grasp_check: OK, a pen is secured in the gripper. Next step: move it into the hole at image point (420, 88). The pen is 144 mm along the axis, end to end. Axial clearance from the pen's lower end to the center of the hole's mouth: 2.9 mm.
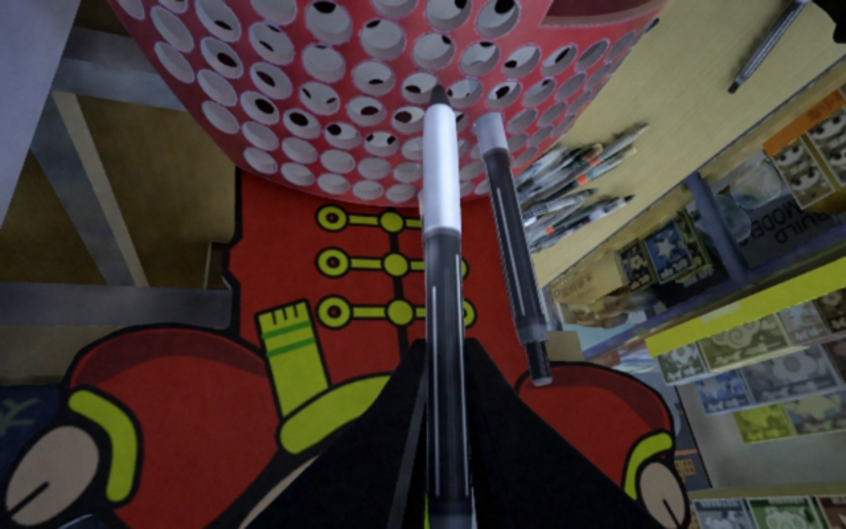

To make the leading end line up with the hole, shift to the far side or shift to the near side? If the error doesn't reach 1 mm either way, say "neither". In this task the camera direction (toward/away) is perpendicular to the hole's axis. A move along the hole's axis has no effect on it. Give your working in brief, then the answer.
Leading end at (438, 87), hole at (420, 88)
Gap along the axis ≈ 2.9 mm
Pushed straight in, it lands at (437, 81)
Its miss has a component of 3.7 px to the near side
Scale that way ≈ 2.33 px/mm
Offset = 3.7 / 2.33 = 1.6 mm
=> far side
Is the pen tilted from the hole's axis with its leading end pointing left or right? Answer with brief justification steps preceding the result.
Leading end at (438, 87)
50 mm back along its center line: (442, 213)
If it were straight, that would be at (460, 210)
The difference has a component of 19.0 px left
At about 3.46 px/mm, that's 19.0 / 3.46 = 5.5 mm
Its rear end leans asin(5.5 / 50) = 6° that way, so its leading end points right
=> right
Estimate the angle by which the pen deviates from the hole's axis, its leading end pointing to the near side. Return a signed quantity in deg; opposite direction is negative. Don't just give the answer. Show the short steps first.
Leading end at (438, 87)
50 mm back along its center line: (442, 213)
If it were straight, that would be at (460, 210)
The difference has a component of 1.5 px to the far side
At about 1.88 px/mm, that's 1.5 / 1.88 = 0.8 mm
Its rear end leans asin(0.8 / 50) = 1° that way, so its leading end points to the near side
=> 1
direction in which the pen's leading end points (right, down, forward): [0.00, -0.90, 0.43]
